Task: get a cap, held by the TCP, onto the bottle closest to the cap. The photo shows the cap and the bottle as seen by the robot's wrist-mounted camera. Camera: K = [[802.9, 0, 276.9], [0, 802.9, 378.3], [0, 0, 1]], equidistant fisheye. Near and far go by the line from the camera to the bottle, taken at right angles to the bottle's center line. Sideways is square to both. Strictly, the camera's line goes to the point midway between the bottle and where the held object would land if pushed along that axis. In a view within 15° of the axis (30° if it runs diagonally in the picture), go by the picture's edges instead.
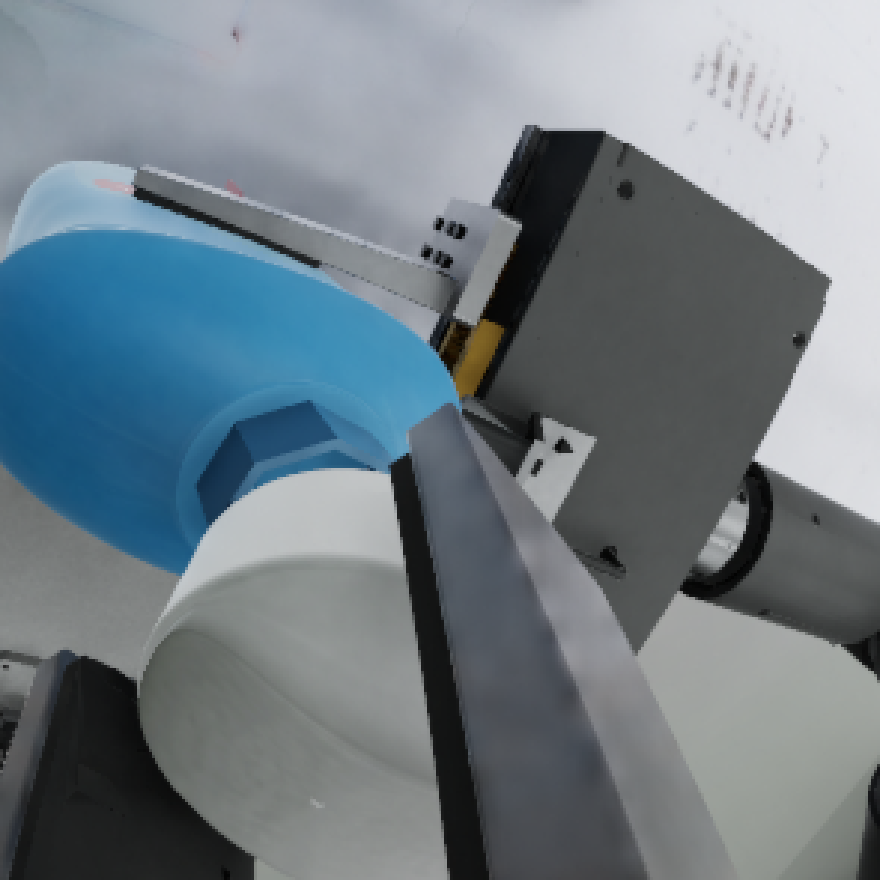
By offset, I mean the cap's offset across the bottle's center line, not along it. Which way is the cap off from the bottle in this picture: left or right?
left

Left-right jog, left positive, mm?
-1.1 mm

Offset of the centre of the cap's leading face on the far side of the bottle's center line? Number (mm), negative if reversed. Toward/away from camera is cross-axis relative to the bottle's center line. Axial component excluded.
-5.8

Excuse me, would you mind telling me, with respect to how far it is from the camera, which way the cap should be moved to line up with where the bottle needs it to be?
Farther from the camera

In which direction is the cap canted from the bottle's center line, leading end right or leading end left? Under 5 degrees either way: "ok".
right

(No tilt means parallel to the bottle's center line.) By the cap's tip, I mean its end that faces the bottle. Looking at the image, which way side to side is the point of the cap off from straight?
Right

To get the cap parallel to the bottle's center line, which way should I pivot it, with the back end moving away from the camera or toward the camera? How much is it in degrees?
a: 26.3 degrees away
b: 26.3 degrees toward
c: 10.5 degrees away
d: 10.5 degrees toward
c

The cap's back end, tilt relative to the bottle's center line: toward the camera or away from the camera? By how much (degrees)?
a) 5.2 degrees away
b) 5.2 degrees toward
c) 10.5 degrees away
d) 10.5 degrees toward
d
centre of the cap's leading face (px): [346, 615]
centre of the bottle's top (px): [316, 536]
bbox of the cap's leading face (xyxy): [187, 469, 508, 731]
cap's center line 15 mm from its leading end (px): [331, 720]
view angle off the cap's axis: 36.0 degrees
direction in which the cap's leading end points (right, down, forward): [0.15, -0.32, 0.93]
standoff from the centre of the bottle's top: 22.3 mm
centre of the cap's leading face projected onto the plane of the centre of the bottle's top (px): [290, 506]
